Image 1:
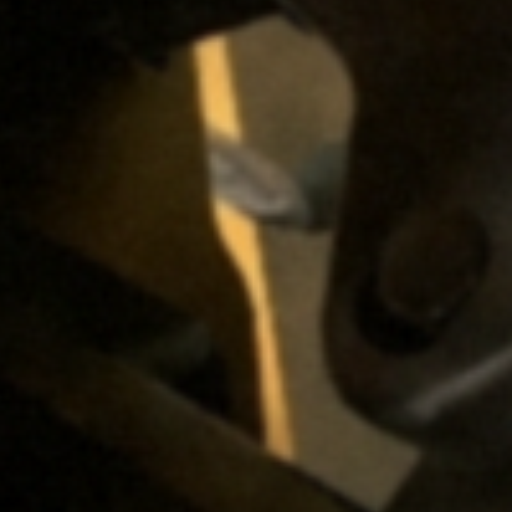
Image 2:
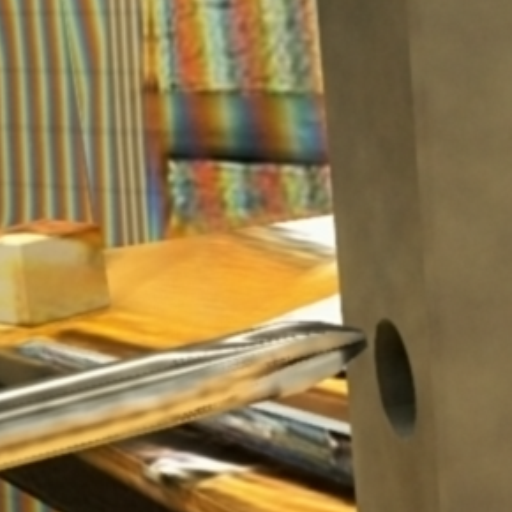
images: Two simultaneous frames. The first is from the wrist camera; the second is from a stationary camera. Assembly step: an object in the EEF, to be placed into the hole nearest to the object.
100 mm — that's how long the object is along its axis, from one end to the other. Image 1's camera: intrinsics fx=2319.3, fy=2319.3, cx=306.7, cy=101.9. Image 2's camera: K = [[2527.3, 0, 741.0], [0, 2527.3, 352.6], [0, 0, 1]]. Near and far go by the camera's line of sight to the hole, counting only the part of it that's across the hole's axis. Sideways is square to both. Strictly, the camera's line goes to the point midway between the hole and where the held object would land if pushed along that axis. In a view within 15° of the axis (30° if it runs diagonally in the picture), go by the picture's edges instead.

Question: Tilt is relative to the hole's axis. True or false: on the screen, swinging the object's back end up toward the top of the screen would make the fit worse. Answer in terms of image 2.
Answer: False

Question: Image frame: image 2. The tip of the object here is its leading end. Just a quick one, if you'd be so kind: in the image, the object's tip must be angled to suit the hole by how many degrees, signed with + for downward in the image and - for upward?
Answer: +4°

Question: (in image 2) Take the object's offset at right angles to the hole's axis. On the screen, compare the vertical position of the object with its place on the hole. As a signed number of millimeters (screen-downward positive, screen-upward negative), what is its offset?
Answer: -3.7 mm

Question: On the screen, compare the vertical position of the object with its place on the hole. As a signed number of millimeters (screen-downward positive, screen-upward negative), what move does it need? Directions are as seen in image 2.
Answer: +3.7 mm

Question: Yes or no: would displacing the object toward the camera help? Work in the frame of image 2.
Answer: No
